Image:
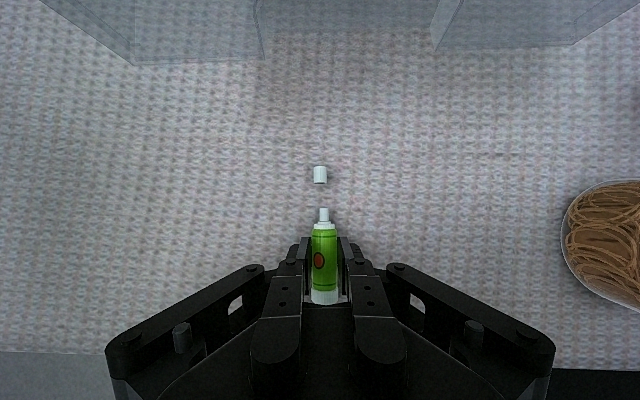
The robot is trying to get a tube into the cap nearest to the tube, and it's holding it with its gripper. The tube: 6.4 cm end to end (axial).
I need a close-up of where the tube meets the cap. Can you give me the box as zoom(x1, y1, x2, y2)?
zoom(280, 150, 380, 250)
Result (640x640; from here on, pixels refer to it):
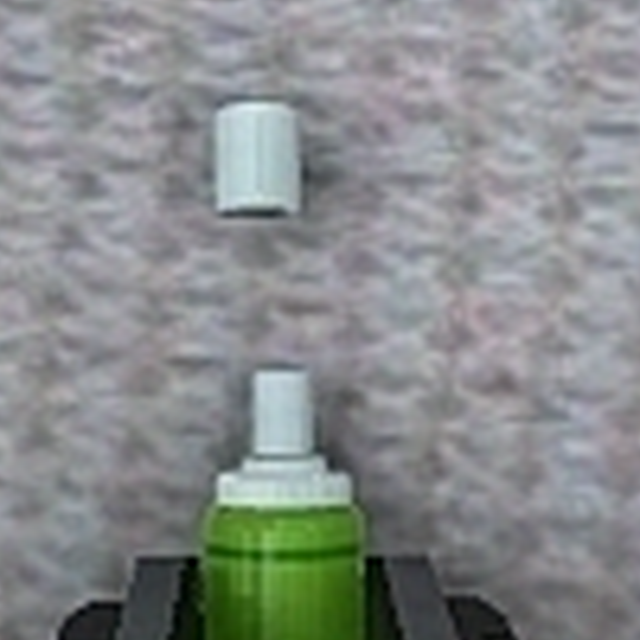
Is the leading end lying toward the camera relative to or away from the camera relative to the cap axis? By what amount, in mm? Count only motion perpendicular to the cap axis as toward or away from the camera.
Hard to tell from this view: probably between 6 mm toward and 20 mm away. I'd look again from closer, or from another side.
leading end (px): (282, 372)
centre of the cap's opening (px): (257, 211)
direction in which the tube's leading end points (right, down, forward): [-0.01, -1.00, 0.04]
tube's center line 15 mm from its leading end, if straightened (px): (283, 509)
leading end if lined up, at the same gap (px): (258, 373)
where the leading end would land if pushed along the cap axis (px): (280, 213)
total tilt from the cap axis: 0°
